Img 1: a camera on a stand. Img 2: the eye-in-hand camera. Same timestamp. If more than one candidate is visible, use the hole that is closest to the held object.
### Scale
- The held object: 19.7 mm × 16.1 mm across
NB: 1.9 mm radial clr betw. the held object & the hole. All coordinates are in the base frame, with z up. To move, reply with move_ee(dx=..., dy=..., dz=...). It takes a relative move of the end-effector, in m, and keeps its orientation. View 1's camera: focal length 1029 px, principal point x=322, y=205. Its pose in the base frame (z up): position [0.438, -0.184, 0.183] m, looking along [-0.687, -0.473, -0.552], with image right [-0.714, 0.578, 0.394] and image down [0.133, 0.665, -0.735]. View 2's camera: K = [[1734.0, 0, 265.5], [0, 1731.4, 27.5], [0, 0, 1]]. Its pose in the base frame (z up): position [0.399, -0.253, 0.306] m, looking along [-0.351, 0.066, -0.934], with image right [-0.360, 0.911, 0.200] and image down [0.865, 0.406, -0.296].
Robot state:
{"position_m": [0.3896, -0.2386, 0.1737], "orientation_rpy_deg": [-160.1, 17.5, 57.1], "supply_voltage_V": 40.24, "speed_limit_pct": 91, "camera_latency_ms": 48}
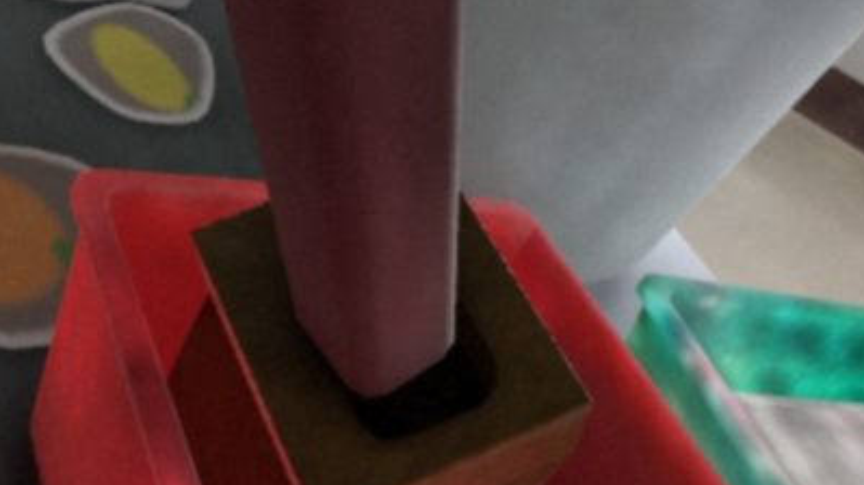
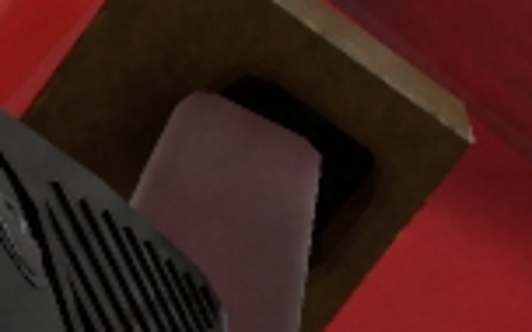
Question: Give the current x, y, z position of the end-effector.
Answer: [0.3896, -0.2386, 0.1737]
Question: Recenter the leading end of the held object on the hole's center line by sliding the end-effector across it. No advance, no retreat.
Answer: move_ee(dx=-0.0011, dy=0.0050, dz=0.0007)
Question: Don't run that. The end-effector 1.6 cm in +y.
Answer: move_ee(dx=0.0000, dy=0.0160, dz=0.0000)
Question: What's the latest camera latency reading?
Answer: 48 ms
